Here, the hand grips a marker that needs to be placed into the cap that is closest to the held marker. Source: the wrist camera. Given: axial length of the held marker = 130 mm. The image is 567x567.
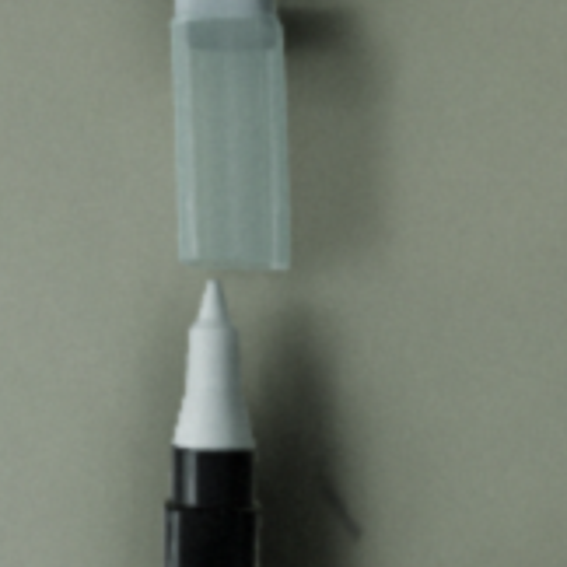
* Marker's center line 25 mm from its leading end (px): [212, 517]
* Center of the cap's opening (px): [235, 264]

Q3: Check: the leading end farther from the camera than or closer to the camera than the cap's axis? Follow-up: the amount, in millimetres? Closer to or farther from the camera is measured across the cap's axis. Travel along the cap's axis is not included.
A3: Can't tell exactly from this view: probably between 4.0 mm closer and 10.0 mm farther. I'd look again from closer, or from another side.
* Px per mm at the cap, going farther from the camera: 1.0
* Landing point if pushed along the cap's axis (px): [214, 262]
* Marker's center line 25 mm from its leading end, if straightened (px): [213, 517]
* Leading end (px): [214, 278]

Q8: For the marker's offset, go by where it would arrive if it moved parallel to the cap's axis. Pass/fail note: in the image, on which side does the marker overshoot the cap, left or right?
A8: Left

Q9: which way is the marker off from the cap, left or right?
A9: left
